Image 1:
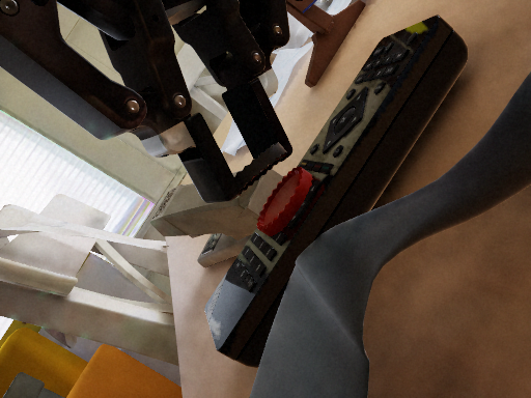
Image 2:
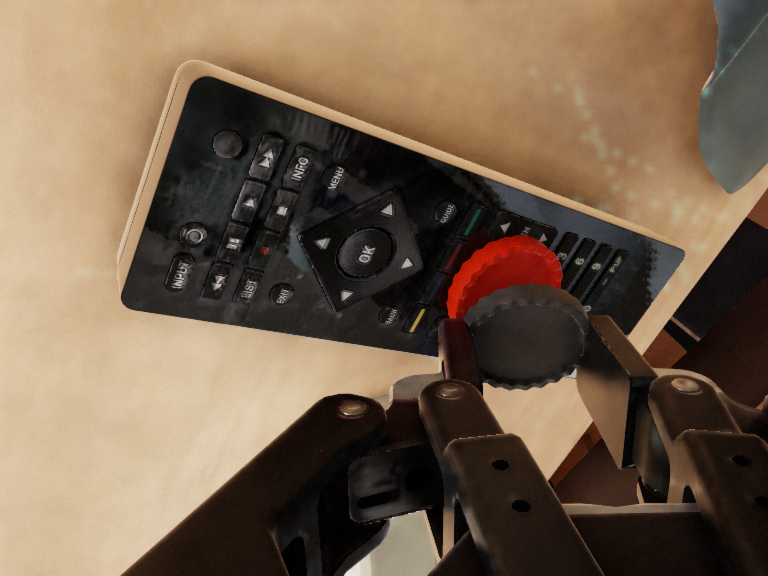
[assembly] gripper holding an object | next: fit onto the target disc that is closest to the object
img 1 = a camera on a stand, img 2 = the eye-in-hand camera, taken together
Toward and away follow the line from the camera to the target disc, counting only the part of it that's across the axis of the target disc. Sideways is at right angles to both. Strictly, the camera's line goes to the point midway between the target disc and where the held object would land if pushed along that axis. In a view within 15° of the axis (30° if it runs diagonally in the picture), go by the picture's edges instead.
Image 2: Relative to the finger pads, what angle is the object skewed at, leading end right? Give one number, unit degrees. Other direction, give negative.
0
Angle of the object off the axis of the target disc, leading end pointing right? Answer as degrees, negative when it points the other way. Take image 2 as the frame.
+21
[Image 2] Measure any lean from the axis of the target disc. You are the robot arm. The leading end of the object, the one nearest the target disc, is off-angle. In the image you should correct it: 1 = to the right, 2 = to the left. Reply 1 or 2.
2
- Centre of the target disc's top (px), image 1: (278, 197)
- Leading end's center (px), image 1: (258, 177)
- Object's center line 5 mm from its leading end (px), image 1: (251, 168)
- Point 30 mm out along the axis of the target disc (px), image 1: (221, 159)
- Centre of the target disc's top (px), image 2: (511, 298)
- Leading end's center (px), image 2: (522, 330)
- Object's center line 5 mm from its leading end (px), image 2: (525, 344)
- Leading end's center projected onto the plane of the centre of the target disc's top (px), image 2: (499, 305)
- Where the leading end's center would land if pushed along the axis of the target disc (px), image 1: (279, 192)
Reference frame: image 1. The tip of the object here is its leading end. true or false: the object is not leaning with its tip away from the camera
true
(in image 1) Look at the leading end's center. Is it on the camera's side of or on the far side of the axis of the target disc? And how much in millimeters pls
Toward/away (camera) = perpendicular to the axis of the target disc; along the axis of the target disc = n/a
3 mm to the far side
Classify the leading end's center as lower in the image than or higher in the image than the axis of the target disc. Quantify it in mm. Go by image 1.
2 mm higher
